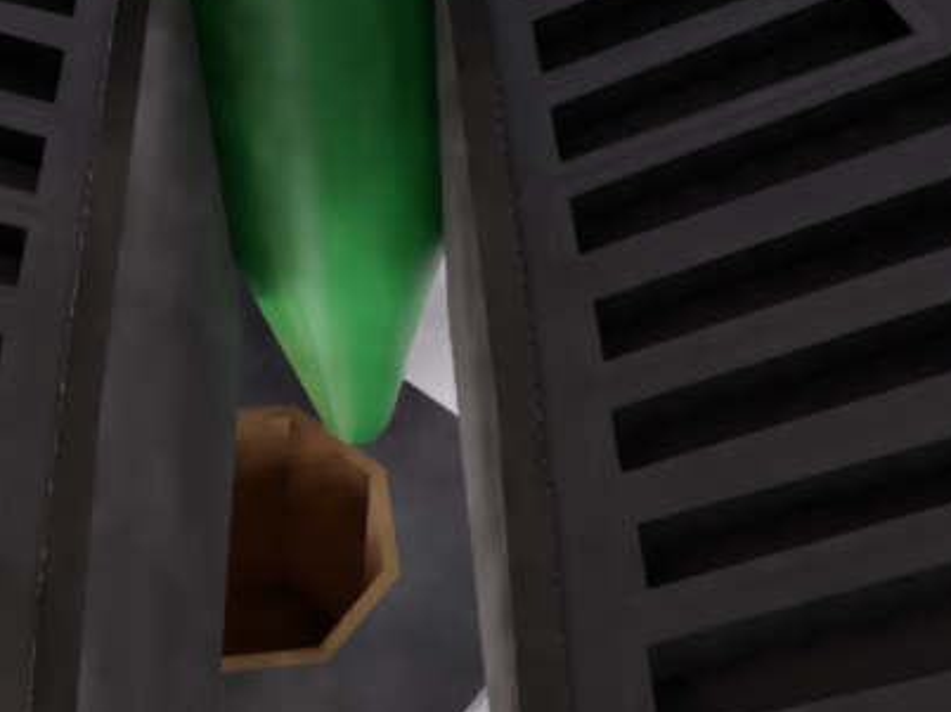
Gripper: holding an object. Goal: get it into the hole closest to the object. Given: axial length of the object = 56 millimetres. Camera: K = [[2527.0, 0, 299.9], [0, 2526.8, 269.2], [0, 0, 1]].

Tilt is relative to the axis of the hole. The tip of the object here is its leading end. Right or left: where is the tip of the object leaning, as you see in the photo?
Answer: right
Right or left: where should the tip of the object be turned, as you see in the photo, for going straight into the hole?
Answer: left
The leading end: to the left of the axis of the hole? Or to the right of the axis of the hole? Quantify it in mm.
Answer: right, 5.1 mm
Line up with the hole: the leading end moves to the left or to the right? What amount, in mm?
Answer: left, 5.1 mm
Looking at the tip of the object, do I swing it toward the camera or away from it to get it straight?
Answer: Away
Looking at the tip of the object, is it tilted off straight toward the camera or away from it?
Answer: Toward
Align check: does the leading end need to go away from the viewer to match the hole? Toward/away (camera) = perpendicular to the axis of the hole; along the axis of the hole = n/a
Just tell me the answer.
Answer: no
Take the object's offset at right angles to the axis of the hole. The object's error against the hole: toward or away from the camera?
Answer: Away
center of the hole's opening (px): [251, 534]
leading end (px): [357, 421]
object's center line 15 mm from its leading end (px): [339, 234]
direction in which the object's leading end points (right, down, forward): [0.07, 0.60, 0.80]
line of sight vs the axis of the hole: 25°
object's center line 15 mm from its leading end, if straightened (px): [366, 263]
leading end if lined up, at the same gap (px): [250, 500]
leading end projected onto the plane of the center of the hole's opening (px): [355, 457]
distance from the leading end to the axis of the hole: 6.7 mm
